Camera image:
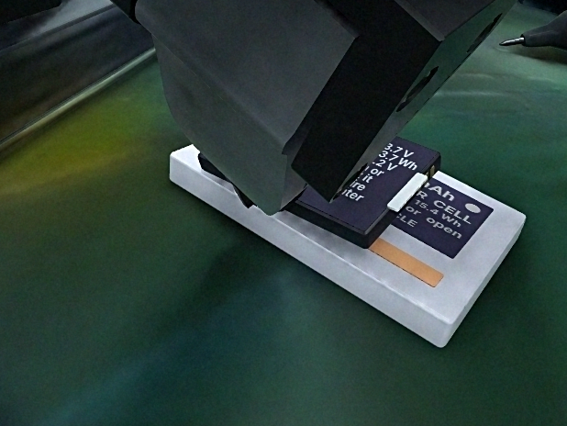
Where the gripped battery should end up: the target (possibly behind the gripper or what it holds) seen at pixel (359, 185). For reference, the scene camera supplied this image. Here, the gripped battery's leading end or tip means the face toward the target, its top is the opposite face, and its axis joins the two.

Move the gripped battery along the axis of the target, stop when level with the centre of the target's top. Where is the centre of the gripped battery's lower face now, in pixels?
(318, 191)
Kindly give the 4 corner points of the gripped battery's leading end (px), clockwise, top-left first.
(199, 169), (289, 107), (443, 167), (367, 252)
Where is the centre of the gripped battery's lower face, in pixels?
(322, 168)
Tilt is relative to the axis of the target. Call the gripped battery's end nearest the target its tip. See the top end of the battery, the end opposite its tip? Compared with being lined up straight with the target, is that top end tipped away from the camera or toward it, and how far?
Toward the camera, 9 degrees.
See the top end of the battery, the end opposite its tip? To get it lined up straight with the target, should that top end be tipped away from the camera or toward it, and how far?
Away from the camera, 9 degrees.
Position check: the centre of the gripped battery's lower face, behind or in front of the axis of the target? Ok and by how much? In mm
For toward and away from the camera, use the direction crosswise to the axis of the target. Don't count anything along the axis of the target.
6.3 mm in front
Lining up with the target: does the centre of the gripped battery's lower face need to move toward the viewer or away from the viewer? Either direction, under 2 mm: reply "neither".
Away
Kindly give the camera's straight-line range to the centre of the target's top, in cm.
14.7 cm
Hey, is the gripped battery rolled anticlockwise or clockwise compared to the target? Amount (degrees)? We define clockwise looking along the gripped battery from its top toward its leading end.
1° clockwise
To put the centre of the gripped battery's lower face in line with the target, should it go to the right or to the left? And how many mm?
10.3 mm right
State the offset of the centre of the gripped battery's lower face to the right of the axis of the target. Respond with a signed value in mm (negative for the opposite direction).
-10.3
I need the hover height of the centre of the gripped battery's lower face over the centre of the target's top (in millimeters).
7.3
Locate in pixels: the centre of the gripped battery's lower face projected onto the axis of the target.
(364, 163)
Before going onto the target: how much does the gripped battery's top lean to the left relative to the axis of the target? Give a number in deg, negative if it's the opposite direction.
14
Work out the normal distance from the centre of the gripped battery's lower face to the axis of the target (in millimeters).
12.1
